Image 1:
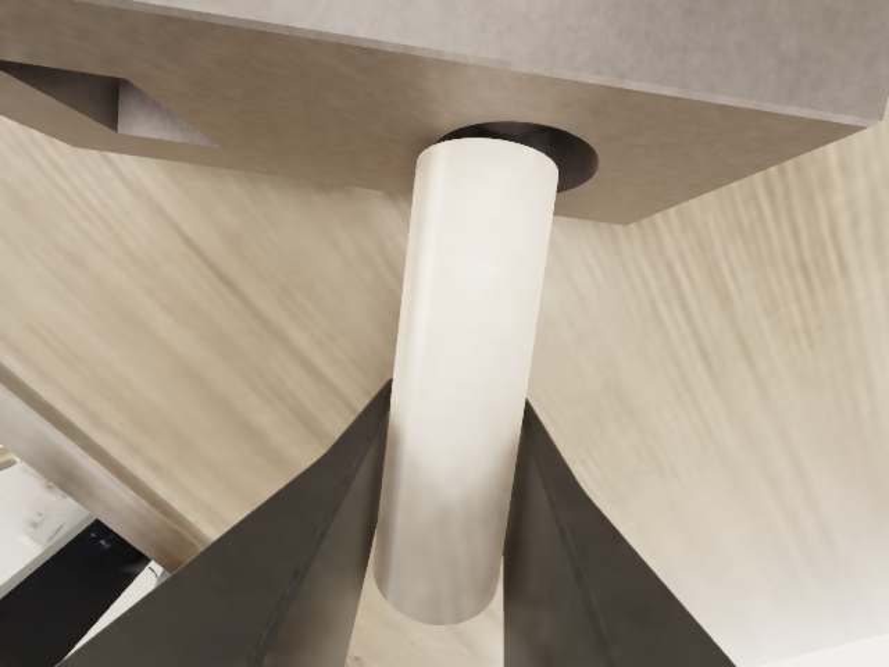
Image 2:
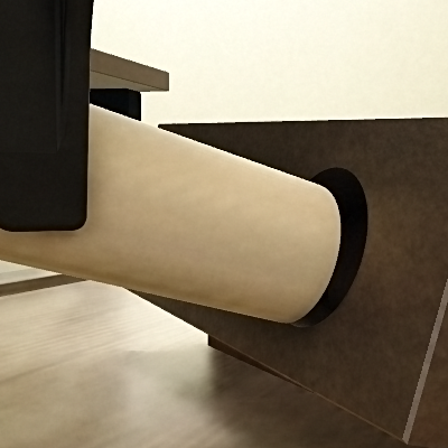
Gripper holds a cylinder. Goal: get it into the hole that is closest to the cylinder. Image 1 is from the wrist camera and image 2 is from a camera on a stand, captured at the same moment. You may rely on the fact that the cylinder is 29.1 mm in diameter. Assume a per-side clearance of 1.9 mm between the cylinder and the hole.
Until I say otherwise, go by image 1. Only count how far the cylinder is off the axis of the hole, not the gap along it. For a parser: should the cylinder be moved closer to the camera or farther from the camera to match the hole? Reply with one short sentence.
It should be moved closer to the camera.
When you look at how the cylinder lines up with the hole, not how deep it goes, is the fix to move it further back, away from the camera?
No
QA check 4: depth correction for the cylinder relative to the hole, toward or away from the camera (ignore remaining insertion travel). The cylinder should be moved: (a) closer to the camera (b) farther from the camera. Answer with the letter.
a
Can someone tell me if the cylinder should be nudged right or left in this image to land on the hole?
It should be nudged right.
